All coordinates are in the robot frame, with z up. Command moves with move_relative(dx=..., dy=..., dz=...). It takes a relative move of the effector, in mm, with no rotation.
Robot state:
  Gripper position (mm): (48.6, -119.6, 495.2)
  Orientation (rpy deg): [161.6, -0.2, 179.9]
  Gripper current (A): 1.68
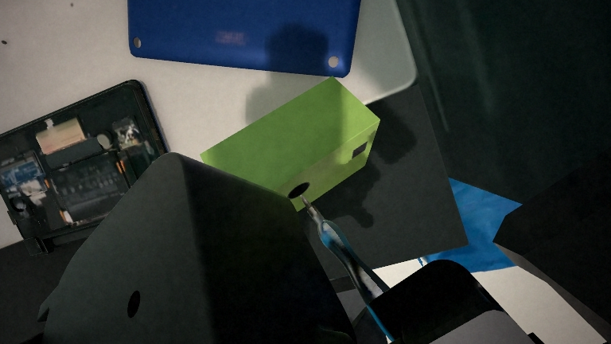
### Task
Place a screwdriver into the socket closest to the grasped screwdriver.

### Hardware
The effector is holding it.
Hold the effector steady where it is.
move_relative(dx=0.0, dy=0.0, dz=0.0)
